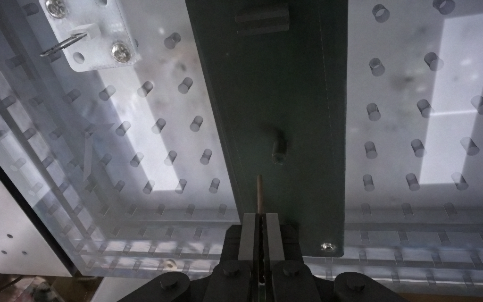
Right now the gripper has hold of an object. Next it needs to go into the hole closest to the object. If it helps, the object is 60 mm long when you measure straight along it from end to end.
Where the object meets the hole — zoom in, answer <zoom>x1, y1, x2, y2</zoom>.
<zoom>210, 130, 310, 230</zoom>
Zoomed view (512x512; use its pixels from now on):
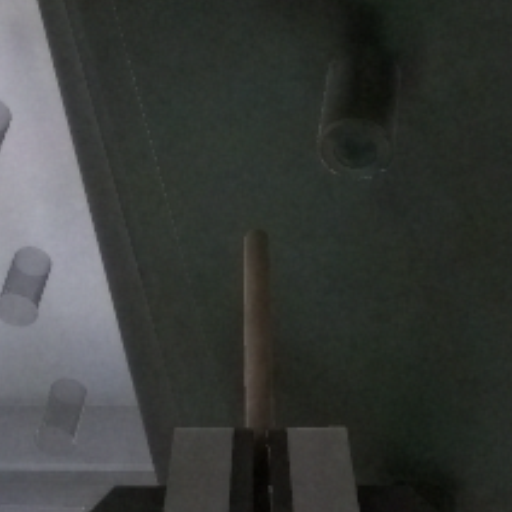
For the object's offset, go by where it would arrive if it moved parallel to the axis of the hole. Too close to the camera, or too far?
Too far.
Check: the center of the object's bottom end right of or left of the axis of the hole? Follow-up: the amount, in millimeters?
Left, 8.6 mm
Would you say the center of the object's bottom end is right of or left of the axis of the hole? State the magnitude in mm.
Left, 8.6 mm
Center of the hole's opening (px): (355, 151)
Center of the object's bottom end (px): (256, 237)
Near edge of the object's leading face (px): (257, 227)
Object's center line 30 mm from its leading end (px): (260, 464)
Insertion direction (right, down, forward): [0.16, -0.58, 0.79]
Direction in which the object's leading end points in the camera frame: [0.04, -0.59, 0.81]
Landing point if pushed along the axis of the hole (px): (268, 173)
